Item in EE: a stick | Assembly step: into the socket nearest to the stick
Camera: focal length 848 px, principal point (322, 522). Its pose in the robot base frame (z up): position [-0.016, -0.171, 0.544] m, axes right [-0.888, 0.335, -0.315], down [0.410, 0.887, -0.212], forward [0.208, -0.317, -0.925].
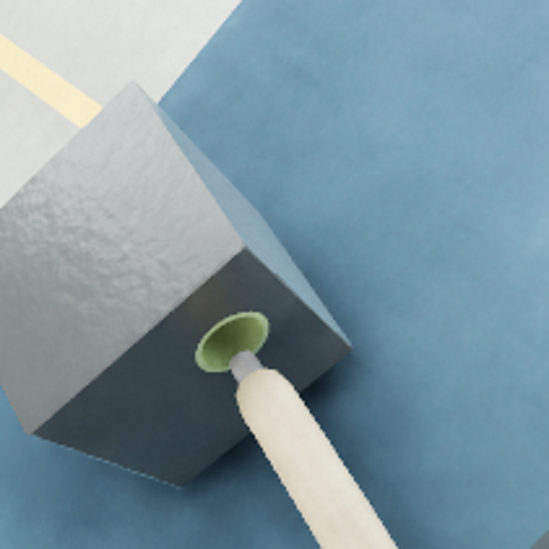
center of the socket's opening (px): (233, 343)
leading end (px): (239, 357)
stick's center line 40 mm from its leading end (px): (331, 504)
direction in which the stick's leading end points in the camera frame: [-0.50, -0.81, 0.31]
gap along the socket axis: 2.7 mm
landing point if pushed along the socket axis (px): (233, 348)
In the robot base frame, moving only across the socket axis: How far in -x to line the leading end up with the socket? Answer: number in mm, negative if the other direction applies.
0.7
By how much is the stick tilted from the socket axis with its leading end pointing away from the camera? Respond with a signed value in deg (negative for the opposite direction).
-3
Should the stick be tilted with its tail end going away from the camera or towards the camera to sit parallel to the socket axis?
towards
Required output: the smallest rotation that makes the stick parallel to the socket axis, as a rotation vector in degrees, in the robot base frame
[3, 0, 1]
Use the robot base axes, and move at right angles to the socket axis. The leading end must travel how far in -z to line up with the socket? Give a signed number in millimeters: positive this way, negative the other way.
-1.8
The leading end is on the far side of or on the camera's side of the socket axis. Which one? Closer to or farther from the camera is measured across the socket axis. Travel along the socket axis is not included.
far side
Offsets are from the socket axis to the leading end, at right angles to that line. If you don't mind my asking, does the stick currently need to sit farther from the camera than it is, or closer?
closer
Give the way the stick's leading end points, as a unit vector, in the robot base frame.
[0.17, -0.98, 0.05]
